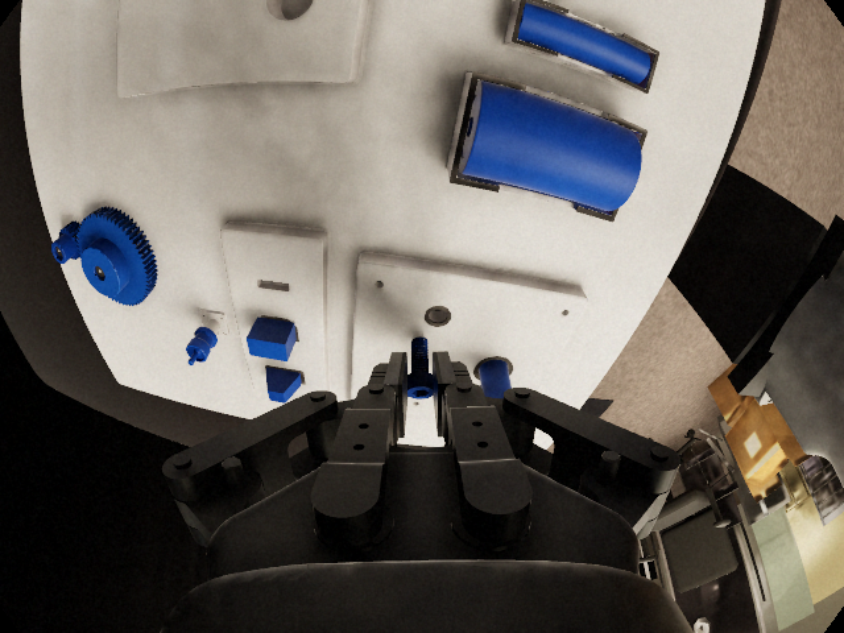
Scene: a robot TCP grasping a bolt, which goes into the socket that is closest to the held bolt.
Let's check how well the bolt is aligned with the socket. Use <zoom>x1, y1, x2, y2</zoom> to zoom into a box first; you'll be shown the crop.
<zoom>350, 270, 490, 410</zoom>
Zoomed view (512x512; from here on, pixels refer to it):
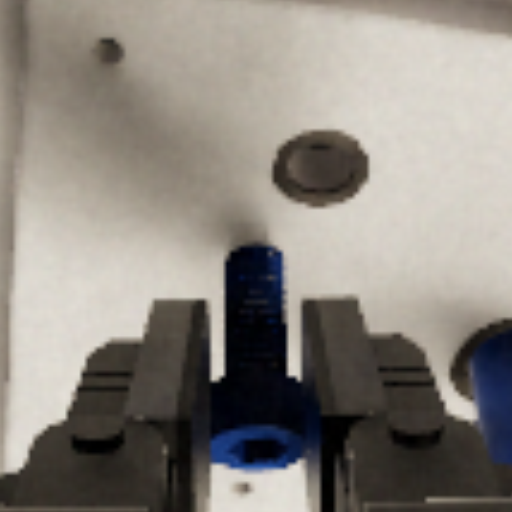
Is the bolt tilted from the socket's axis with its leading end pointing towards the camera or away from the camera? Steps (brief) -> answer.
If it were straight, the bolt would be seen about 43° from end-on
It's seen about 55° from end-on
Its back end leans 55 - 43 = 12° away from the camera, so its leading end points towards the camera
Answer: towards
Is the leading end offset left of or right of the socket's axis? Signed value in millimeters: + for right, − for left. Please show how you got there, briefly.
Leading end at (254, 258), socket at (321, 169)
Gap along the axis ≈ 3.3 mm
Pushed straight in, it lands at (254, 242)
Its miss has a component of 66.2 px left
Scale that way ≈ 7.54 px/mm
Offset = 66.2 / 7.54 = 8.8 mm
Answer: -8.8
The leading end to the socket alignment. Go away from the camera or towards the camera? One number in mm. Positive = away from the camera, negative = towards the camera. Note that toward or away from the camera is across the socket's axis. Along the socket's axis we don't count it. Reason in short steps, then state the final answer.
Leading end at (254, 258), socket at (321, 169)
Gap along the axis ≈ 3.3 mm
Pushed straight in, it lands at (254, 242)
Its miss has a component of 72.8 px away from the camera
Scale that way ≈ 5.75 px/mm
Offset = 72.8 / 5.75 = 12.7 mm
Answer: -12.7
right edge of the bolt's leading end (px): (284, 258)
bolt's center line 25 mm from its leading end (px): (257, 426)
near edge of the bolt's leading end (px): (253, 240)
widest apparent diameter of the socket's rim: 68 px
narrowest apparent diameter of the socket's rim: 53 px
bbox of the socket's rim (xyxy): [287, 142, 355, 195]
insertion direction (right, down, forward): [0.02, -0.63, 0.77]
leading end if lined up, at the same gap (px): (321, 186)
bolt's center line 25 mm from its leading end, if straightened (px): (249, 402)
